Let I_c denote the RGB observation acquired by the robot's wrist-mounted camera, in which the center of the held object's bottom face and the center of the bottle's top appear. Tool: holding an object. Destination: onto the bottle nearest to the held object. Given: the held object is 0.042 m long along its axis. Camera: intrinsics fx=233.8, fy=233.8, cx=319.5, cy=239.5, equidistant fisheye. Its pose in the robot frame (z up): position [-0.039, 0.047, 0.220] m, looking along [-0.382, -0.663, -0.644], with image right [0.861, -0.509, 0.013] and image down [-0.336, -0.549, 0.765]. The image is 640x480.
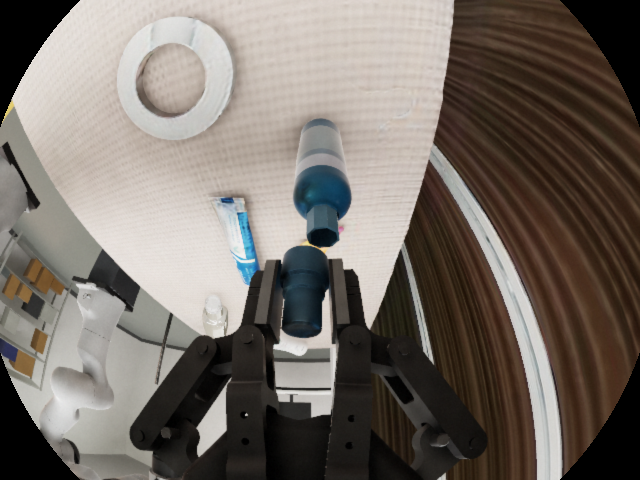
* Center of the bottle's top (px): [323, 237]
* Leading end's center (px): [305, 260]
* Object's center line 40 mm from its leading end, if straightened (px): [304, 332]
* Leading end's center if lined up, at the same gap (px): [323, 254]
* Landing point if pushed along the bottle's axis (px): [306, 243]
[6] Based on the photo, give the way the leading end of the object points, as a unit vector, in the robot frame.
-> [-0.07, -0.11, -0.99]
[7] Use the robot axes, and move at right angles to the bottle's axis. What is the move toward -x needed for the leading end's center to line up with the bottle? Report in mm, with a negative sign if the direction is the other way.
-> -11
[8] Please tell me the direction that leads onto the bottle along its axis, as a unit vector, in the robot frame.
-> [0.00, 0.00, -1.00]
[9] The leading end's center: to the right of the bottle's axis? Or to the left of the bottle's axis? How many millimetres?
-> Left, 9 mm
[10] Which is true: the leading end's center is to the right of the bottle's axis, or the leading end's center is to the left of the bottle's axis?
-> Left
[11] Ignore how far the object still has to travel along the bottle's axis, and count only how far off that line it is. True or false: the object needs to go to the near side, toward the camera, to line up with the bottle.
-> True
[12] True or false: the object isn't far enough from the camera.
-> False
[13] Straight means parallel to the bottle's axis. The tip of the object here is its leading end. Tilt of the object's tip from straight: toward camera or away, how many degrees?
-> Away, 7°
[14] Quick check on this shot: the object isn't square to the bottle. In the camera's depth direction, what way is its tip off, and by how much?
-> Away from the camera, 7°
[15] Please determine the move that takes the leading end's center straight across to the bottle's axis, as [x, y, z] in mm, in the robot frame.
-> [10.9, -0.5, 0.0]
